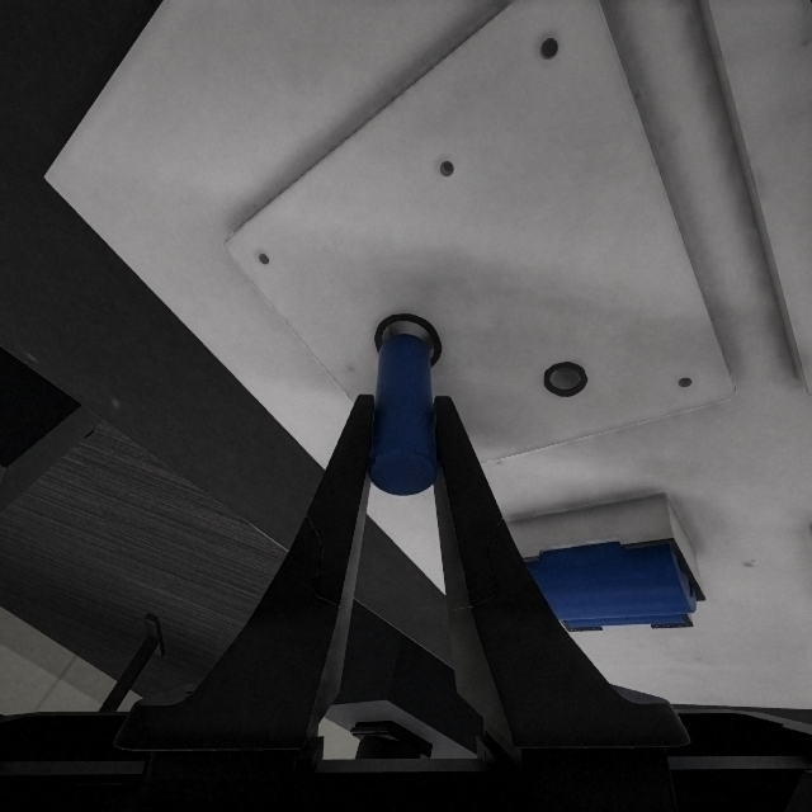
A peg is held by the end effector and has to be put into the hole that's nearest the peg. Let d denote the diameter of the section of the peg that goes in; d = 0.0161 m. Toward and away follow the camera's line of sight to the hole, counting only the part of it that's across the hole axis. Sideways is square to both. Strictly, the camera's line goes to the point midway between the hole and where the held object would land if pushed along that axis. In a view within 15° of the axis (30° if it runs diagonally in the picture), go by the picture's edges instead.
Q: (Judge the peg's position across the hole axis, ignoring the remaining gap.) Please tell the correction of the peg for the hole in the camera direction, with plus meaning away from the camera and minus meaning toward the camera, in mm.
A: -1.7 mm
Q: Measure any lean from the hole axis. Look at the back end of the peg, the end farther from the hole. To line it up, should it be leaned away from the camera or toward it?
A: Away
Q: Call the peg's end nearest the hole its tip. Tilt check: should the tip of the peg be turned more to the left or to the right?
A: right
